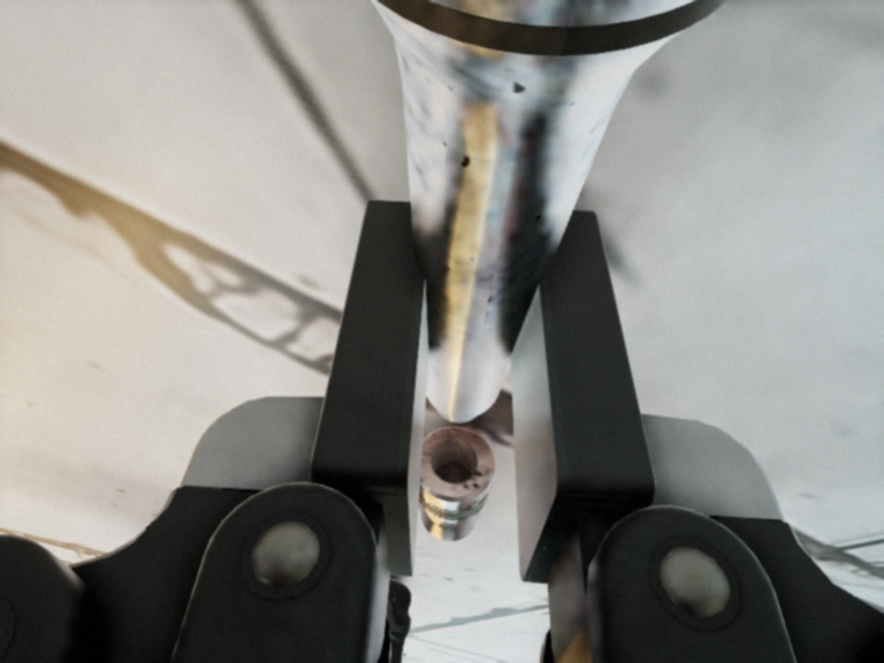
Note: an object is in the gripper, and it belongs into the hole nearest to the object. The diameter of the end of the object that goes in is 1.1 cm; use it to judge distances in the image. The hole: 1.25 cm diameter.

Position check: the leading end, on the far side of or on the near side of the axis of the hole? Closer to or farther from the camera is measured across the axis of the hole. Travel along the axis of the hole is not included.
Near side
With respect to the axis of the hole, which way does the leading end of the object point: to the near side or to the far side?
Far side
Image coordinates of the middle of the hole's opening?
(454, 461)
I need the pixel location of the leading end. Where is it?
(459, 398)
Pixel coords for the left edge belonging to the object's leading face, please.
(433, 395)
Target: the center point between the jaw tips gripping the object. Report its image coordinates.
(475, 275)
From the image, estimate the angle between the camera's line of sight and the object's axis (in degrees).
14.7
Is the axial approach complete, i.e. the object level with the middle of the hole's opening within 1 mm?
No
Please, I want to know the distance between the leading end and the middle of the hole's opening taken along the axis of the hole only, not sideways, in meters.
0.0345
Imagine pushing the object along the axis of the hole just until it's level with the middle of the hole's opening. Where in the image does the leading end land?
(453, 466)
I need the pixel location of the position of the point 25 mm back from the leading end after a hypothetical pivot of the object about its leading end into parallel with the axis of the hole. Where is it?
(465, 326)
